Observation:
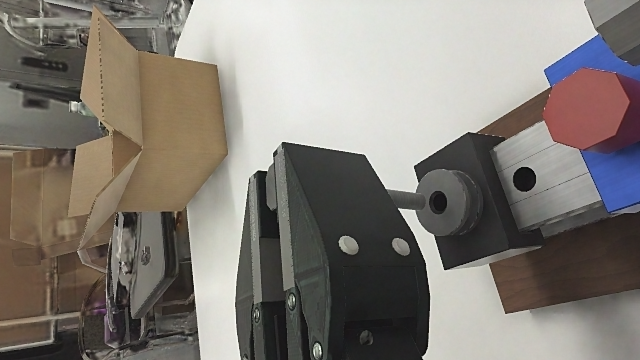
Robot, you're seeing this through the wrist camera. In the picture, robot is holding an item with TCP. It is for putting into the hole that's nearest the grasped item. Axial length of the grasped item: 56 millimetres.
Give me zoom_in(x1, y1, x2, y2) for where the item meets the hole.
zoom_in(360, 140, 460, 240)
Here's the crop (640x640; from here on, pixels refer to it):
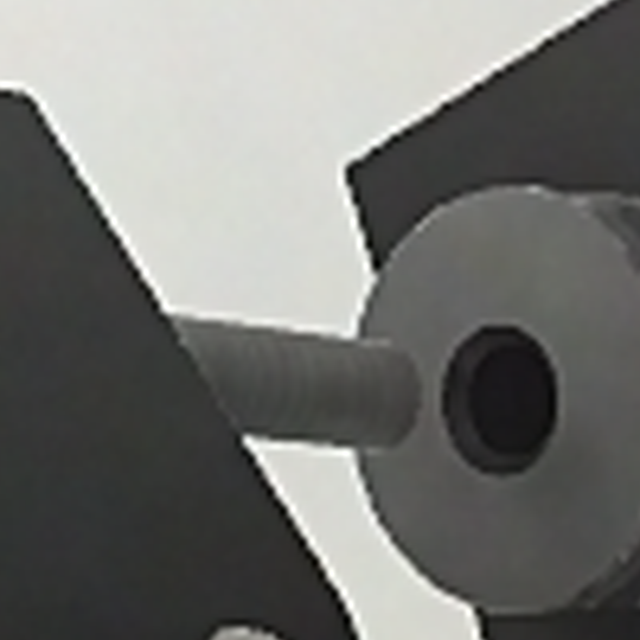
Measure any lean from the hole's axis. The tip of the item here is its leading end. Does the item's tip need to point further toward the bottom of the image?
No
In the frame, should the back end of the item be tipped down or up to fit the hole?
down
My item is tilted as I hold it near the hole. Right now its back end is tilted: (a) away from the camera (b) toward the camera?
a
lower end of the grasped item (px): (394, 398)
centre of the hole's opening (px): (499, 400)
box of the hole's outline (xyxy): [450, 335, 550, 465]
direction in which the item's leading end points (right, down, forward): [0.87, 0.12, 0.48]
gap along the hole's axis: 9 mm
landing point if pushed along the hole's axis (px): (504, 399)
